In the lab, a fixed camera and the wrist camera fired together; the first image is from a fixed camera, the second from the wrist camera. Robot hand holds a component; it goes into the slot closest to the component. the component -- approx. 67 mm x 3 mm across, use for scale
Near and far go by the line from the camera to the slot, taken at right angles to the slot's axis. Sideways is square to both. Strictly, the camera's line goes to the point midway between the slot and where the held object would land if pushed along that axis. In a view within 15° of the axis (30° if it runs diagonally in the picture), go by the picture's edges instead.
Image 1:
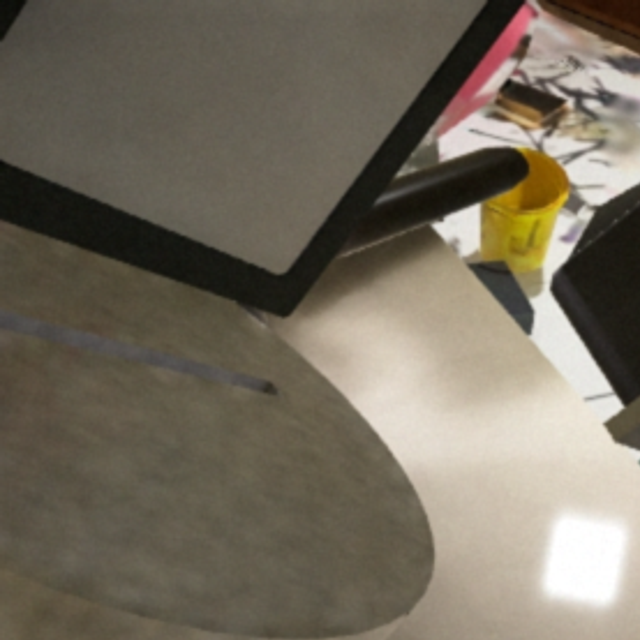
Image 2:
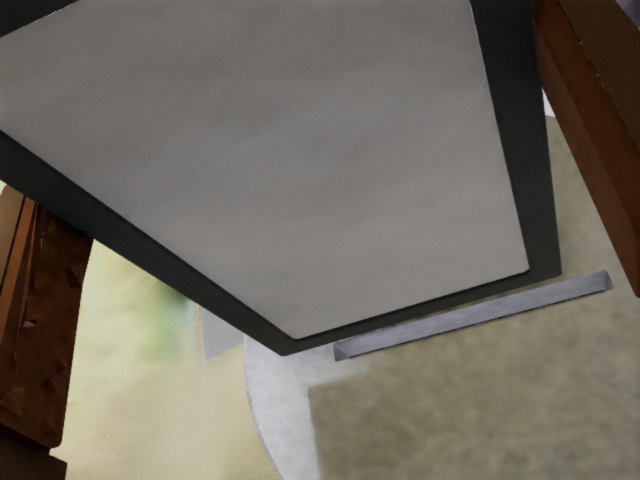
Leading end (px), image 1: (117, 257)
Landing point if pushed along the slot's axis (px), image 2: (426, 331)
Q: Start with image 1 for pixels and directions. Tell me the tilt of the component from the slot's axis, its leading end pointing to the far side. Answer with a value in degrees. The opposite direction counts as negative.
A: 0.4
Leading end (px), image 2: (413, 312)
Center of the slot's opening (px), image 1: (119, 349)
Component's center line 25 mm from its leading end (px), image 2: (384, 274)
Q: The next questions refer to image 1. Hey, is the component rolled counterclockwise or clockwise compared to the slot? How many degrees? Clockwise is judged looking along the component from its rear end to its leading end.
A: 1.0° counterclockwise
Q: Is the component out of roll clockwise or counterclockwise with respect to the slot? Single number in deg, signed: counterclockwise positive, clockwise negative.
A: 1.0
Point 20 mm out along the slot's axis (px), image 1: (193, 247)
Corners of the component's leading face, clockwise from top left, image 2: (280, 346), (558, 263), (563, 275), (281, 357)
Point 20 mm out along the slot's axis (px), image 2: (451, 289)
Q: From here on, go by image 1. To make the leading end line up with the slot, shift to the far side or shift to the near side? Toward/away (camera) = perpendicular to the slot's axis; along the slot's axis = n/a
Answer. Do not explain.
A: Far side
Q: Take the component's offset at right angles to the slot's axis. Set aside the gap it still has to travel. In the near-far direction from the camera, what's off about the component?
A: It's too near the camera.
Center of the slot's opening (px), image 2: (465, 317)
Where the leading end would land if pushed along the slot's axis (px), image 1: (61, 337)
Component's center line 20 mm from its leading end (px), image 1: (197, 142)
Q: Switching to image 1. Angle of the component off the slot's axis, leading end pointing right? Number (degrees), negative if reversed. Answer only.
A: 0.3
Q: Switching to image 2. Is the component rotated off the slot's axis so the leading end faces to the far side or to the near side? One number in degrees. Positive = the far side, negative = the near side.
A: 0.0
